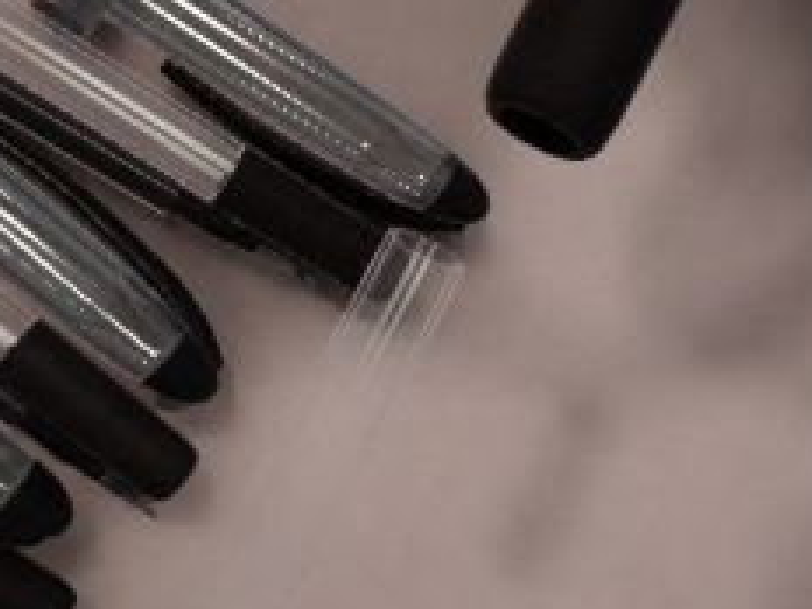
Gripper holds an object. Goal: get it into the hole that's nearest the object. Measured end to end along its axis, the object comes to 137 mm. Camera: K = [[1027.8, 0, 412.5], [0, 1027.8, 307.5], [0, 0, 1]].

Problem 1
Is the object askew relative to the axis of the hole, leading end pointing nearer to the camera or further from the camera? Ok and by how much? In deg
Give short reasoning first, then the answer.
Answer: If it were straight, the object would be seen about 84° from end-on
It's seen about 77° from end-on
Its back end leans 84 - 77 = 7° nearer to the camera, so its leading end points further from the camera
Answer: further, 7°
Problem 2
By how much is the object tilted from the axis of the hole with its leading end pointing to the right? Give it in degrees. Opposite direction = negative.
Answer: 0
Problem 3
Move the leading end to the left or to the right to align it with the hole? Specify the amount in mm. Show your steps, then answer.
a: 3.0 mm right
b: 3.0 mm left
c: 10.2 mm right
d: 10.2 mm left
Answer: Leading end at [426, 248], hole at [538, 130]
Gap along the axis ≈ 10.9 mm
Pushed straight in, it lands at [501, 103]
Its miss has a component of 45.3 px to the left
Scale that way ≈ 14.86 px/mm
Offset = 45.3 / 14.86 = 3.0 mm
Answer: a
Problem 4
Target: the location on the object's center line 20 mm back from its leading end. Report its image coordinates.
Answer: [283, 525]
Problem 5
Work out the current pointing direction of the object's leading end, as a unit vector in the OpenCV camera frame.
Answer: [0.45, -0.88, 0.18]
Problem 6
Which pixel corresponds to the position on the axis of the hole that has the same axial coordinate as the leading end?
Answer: [465, 272]
